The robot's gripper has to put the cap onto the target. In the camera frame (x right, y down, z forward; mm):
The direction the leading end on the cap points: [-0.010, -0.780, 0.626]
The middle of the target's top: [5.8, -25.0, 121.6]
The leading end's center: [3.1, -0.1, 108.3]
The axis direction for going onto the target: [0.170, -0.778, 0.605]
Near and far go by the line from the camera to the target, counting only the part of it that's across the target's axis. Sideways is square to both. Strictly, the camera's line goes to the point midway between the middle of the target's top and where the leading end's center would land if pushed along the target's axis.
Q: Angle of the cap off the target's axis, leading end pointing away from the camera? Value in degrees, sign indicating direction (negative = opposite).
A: 2
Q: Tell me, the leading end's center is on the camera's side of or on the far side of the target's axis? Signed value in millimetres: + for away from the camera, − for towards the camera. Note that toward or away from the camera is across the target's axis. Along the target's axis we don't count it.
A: 4.5
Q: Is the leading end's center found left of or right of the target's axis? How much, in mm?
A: Right, 2.6 mm
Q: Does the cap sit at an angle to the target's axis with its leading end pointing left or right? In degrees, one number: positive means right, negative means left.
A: -10
